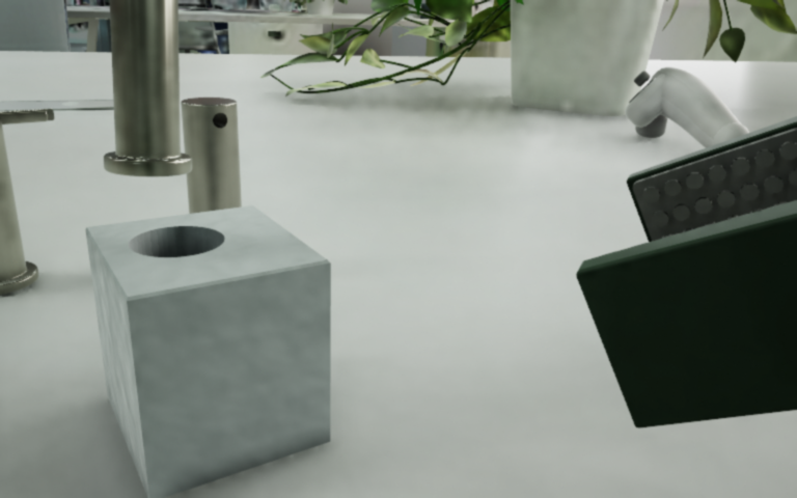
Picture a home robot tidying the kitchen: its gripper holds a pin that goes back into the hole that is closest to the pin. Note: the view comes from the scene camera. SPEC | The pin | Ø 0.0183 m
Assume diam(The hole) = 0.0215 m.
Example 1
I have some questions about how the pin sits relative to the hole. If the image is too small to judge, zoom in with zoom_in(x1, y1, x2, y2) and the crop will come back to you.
zoom_in(0, 0, 390, 390)
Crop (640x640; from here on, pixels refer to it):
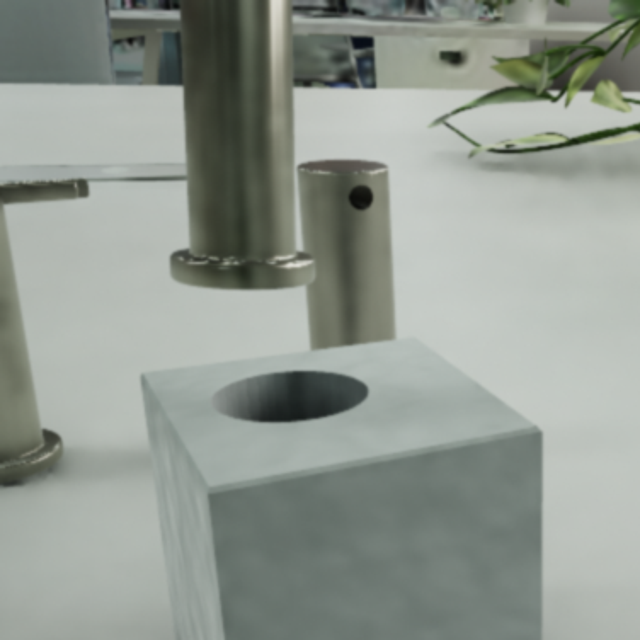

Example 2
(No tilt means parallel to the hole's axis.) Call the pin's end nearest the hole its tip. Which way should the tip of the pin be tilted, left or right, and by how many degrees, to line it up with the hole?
Right, 4 degrees

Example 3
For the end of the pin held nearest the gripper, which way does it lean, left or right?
right

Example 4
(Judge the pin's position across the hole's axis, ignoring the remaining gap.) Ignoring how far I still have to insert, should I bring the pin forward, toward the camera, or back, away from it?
I should bring it back.

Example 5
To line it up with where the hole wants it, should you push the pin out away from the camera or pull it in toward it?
Push out

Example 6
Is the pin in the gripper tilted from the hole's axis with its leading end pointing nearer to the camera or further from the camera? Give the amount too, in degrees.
5° nearer

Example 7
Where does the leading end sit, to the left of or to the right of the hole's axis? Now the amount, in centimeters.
0.48 cm left
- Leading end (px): x=244, y=280
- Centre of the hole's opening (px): x=291, y=395
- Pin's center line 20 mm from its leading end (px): x=240, y=127
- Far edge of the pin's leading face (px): x=244, y=270
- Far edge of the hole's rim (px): x=288, y=371
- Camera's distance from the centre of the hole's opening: 16.6 cm
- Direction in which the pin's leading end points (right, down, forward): [-0.07, 0.97, 0.25]
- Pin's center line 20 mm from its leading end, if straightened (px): x=230, y=128
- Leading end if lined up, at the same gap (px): x=281, y=276
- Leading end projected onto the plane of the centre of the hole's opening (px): x=256, y=401
